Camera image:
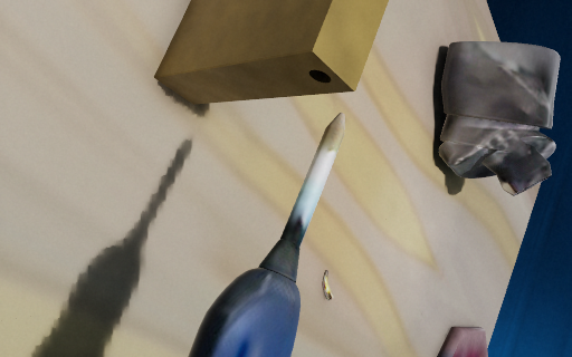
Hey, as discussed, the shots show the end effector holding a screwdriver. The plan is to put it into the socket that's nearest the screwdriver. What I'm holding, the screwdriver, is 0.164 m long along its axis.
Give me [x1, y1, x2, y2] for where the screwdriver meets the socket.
[270, 40, 420, 190]
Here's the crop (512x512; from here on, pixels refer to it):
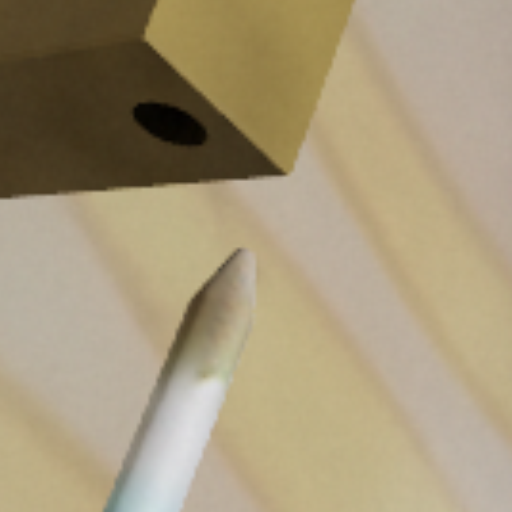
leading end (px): [245, 251]
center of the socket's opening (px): [170, 124]
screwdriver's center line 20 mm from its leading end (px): [166, 459]
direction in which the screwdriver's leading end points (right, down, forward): [0.35, -0.88, 0.33]
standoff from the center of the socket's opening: 8.3 mm
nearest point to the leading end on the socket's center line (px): [136, 209]
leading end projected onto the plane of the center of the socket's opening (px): [277, 165]
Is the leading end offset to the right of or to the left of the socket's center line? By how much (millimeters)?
right, 9.8 mm
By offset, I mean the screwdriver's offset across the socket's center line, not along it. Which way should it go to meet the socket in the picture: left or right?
Left
